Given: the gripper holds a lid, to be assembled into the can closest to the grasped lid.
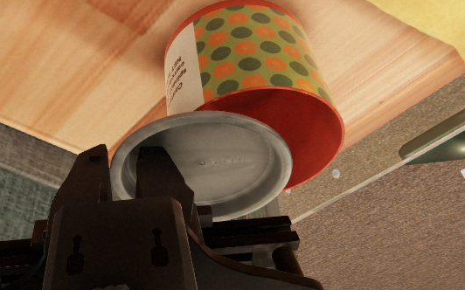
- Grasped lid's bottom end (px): (198, 161)
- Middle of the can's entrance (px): (255, 149)
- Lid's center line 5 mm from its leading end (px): (199, 172)
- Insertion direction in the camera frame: [-0.01, -0.68, 0.73]
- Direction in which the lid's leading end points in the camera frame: [0.00, -0.68, 0.73]
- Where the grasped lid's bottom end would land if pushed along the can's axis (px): (198, 159)
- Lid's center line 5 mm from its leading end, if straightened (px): (200, 172)
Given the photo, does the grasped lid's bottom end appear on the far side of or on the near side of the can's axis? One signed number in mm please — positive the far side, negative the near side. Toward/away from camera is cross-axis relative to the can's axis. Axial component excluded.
1
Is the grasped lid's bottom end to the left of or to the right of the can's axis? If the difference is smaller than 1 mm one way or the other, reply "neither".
Left
